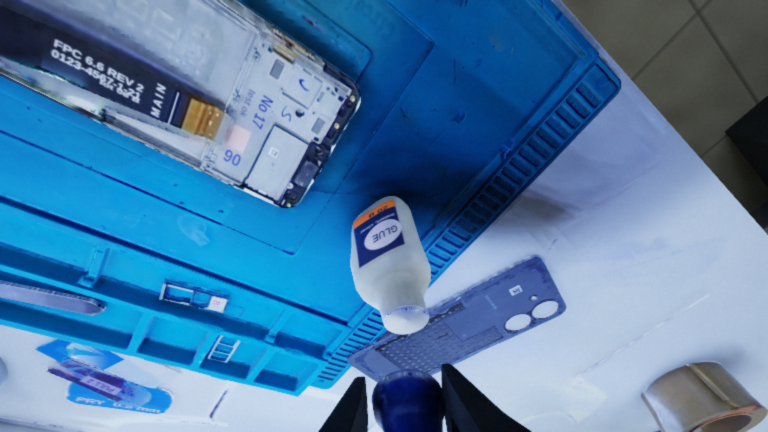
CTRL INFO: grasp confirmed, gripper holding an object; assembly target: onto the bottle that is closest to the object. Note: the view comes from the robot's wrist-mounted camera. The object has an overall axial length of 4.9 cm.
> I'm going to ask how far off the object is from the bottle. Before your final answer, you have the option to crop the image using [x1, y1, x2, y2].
[310, 232, 510, 432]
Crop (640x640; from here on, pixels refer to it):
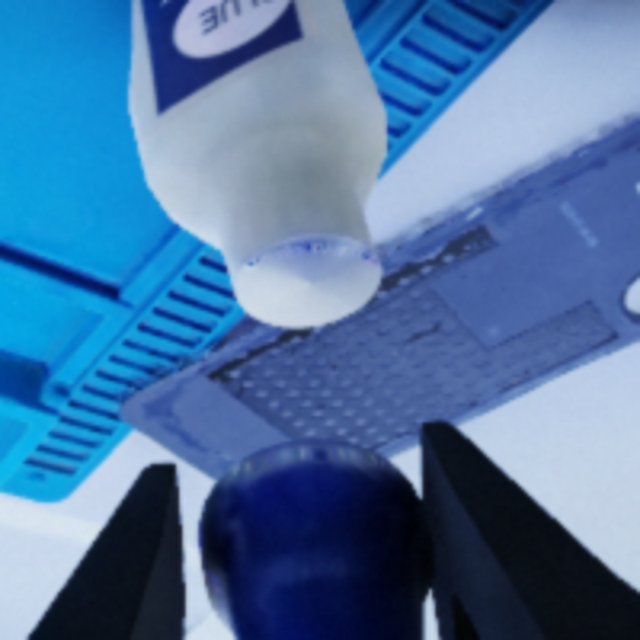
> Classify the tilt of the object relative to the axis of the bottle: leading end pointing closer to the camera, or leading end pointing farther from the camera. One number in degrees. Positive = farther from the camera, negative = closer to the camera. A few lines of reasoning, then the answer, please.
If it were straight, the object would be seen about 63° from end-on
It's seen about 45° from end-on
Its back end leans 63 - 45 = 18° closer to the camera, so its leading end points farther from the camera
So: 18
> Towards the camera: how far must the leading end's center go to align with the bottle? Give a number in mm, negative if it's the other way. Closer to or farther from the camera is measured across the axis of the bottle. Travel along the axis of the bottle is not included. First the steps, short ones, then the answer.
Leading end at (310, 524), bottle at (307, 284)
Gap along the axis ≈ 25.1 mm
Pushed straight on, it lands at (277, 315)
Its miss has a component of 26.0 px farther from the camera
Scale that way ≈ 5.41 px/mm
Offset = 26.0 / 5.41 = 4.8 mm
So: 4.8
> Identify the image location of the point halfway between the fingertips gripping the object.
(300, 494)
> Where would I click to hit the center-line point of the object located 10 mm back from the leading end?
(325, 612)
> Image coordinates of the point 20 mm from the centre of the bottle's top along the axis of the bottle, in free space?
(338, 442)
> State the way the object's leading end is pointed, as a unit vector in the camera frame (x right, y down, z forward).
[-0.06, -0.25, 0.97]
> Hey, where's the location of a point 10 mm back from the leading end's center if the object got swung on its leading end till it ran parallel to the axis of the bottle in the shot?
(327, 633)
